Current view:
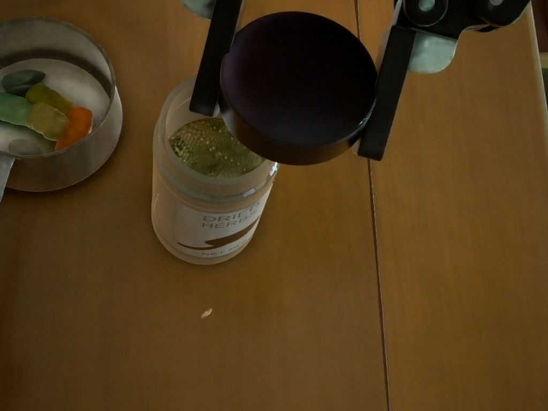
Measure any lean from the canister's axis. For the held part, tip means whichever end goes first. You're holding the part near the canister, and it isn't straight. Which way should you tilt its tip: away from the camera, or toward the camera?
away
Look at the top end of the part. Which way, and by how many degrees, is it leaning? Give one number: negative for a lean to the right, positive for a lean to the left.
+2°
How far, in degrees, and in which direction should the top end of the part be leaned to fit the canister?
2° to the right
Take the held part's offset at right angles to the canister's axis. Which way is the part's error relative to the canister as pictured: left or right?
Right
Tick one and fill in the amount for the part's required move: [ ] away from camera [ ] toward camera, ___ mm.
Toward camera, 4.6 mm
